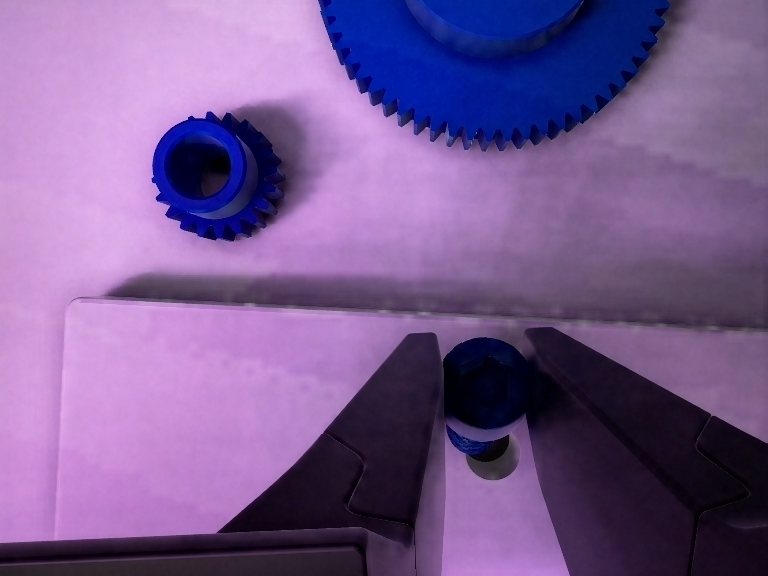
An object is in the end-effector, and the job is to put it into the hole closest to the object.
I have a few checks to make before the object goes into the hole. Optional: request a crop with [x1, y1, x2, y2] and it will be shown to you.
[340, 336, 580, 576]
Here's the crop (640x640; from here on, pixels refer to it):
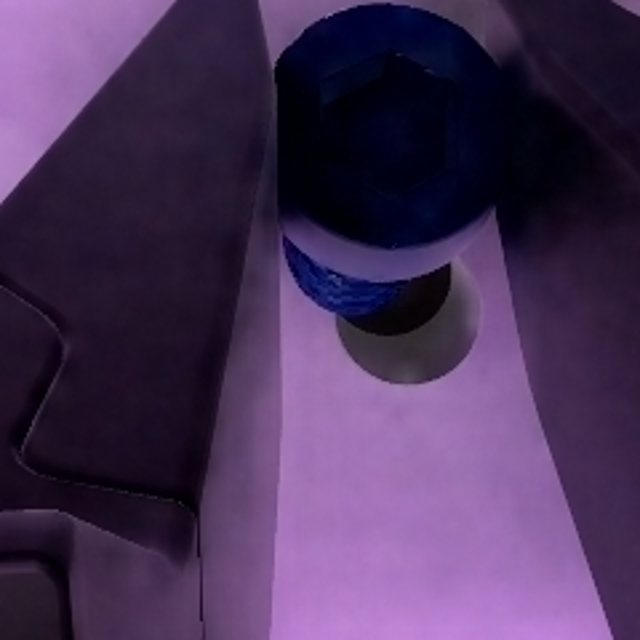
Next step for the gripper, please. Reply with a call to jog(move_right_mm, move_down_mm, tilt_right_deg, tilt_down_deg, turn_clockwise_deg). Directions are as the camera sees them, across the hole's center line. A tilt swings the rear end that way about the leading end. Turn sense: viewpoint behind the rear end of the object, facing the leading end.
jog(3.9, 4.6, 0, 23, 0)
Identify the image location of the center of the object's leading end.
(349, 248)
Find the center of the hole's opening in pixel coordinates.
(408, 312)
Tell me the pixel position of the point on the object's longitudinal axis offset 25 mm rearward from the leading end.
(379, 135)
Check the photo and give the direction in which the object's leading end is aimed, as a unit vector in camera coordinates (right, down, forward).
[0.04, 0.39, 0.92]
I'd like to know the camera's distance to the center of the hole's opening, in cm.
13.8 cm
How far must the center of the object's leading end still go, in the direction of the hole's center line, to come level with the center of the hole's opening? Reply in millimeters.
Can't tell exactly from nearly end-on: probably 0 to 14 mm. A side view would settle it.
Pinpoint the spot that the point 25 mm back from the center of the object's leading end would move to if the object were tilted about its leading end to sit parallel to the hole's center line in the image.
(387, 335)
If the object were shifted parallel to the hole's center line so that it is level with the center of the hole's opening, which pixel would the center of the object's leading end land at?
(345, 239)
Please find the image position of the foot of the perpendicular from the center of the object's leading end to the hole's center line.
(413, 323)
